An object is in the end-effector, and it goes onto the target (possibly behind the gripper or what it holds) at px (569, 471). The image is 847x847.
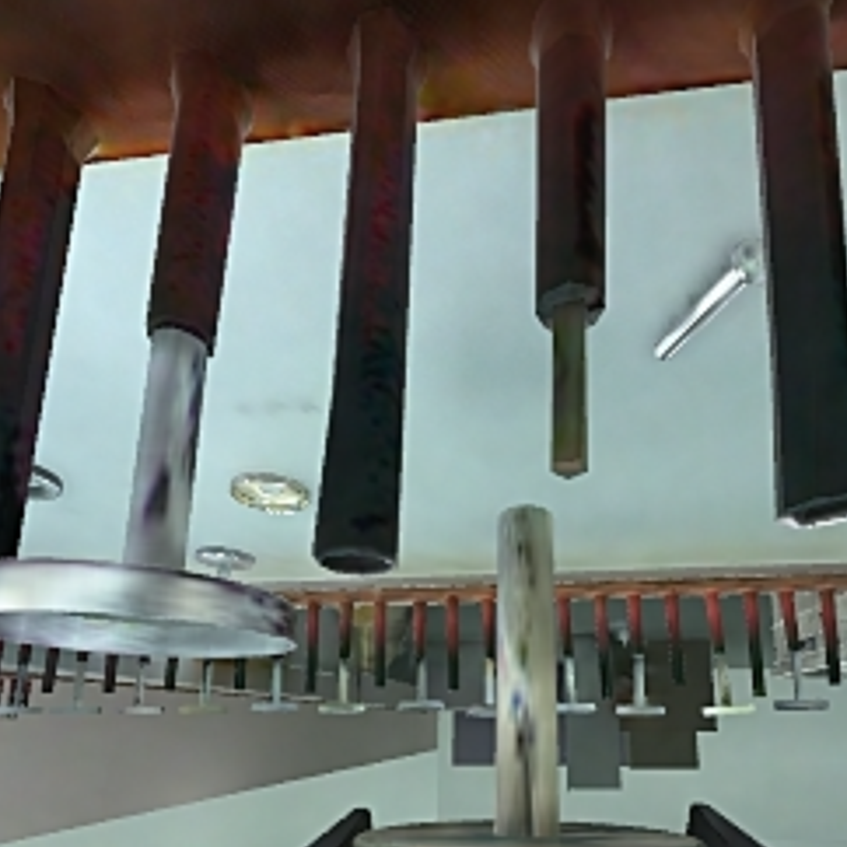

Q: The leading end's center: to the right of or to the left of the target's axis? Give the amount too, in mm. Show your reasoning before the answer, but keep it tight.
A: Leading end at [525, 518], target at [569, 471]
Gap along the axis ≈ 8.3 mm
Pushed straight on, it lands at [525, 484]
Its miss has a component of 44.6 px to the left
Scale that way ≈ 4.51 px/mm
Offset = 44.6 / 4.51 = 9.9 mm
Answer: left, 9.9 mm

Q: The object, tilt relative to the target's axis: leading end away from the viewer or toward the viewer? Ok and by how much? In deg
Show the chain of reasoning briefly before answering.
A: If it were straight, the object would be seen about 68° from end-on
It's seen about 63° from end-on
Its rear end leans 68 - 63 = 5° toward the viewer, so its leading end points away from the viewer
Answer: away, 5 degrees

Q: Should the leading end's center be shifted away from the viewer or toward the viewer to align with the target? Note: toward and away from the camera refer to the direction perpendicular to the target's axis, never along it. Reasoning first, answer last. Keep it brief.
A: Leading end at [525, 518], target at [569, 471]
Gap along the axis ≈ 8.3 mm
Pushed straight on, it lands at [525, 484]
Its miss has a component of 10.4 px away from the viewer
Scale that way ≈ 2.03 px/mm
Offset = 10.4 / 2.03 = 5.1 mm
Answer: toward

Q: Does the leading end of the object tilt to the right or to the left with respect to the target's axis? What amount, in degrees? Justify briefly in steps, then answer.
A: Leading end at [525, 518]
50 mm back along its center line: [526, 745]
If it were straight, that would be at [529, 745]
The difference has a component of 1.6 px to the left
At about 4.9 px/mm, that's 1.6 / 4.9 = 0.3 mm
Its rear end leans asin(0.3 / 50) = 0° that way
Answer: 0 degrees

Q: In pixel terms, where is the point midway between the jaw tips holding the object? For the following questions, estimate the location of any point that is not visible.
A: [526, 829]

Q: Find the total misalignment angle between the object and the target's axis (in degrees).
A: 5 degrees

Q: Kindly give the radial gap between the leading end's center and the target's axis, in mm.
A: 11.1 mm
